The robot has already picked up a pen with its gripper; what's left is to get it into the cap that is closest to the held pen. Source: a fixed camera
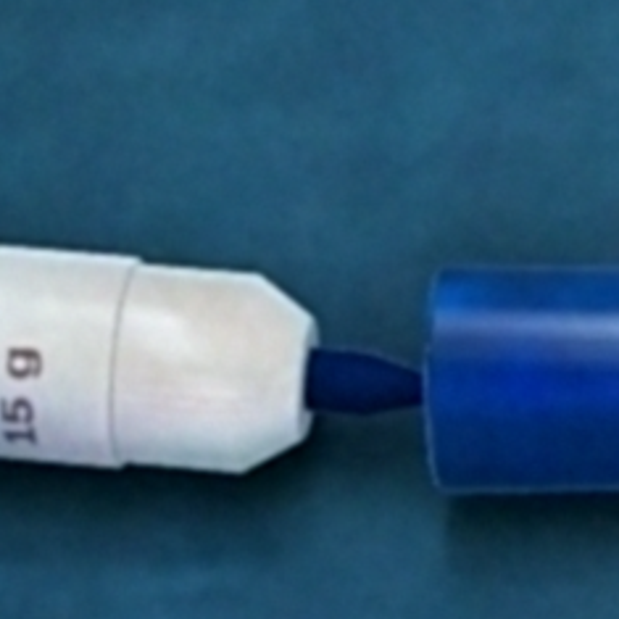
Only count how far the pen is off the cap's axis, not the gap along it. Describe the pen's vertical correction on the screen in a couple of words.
Move it up
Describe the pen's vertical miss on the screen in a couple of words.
Too far down
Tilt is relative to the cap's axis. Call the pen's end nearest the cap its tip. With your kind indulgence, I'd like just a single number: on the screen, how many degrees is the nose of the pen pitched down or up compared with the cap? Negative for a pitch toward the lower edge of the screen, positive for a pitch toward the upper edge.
-5°
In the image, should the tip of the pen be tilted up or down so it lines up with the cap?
up
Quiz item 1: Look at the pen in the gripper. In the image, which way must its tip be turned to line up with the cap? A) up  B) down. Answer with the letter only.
A
